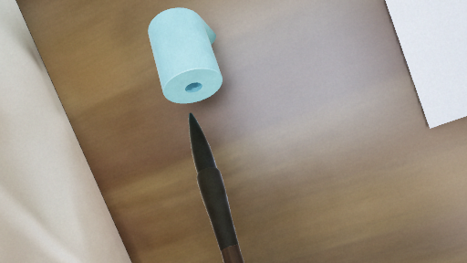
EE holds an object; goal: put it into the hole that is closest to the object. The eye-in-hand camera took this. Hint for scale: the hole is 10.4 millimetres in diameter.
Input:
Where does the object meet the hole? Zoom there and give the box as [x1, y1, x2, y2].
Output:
[140, 60, 250, 170]
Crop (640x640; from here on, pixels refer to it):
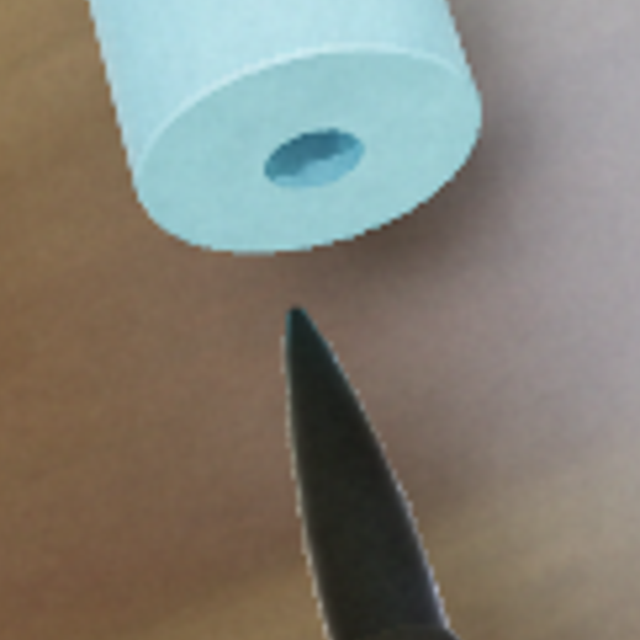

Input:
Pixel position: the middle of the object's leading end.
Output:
(294, 309)

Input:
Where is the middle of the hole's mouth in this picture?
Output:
(314, 160)

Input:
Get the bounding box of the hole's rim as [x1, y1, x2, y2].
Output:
[264, 129, 363, 188]

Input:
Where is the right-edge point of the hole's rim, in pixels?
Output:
(363, 146)

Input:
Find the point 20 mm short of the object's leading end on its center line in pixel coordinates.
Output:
(343, 479)

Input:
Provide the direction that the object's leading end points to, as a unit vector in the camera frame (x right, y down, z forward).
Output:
[-0.31, -0.78, 0.54]

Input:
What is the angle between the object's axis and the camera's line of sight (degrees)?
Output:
50

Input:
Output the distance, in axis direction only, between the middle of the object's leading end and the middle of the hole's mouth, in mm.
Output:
17.6

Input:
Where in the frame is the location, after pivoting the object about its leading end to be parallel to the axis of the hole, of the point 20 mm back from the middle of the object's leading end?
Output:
(348, 501)

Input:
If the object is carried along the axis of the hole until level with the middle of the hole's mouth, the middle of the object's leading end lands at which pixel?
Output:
(251, 153)

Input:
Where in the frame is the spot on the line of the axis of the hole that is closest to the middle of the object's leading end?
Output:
(359, 310)

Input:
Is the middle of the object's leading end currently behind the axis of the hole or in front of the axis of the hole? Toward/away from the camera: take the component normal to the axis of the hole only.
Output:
In front

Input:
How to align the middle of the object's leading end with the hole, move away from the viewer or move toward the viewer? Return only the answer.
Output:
Away

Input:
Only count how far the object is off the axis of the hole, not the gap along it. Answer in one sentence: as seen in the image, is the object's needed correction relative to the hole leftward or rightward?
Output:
Its needed correction is rightward.

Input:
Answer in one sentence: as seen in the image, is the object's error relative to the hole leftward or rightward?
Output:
Its error is leftward.

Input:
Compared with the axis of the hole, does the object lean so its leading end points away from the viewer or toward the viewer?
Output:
Away

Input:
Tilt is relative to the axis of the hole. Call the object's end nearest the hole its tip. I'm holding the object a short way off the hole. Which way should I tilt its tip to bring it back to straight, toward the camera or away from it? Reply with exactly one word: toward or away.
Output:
toward
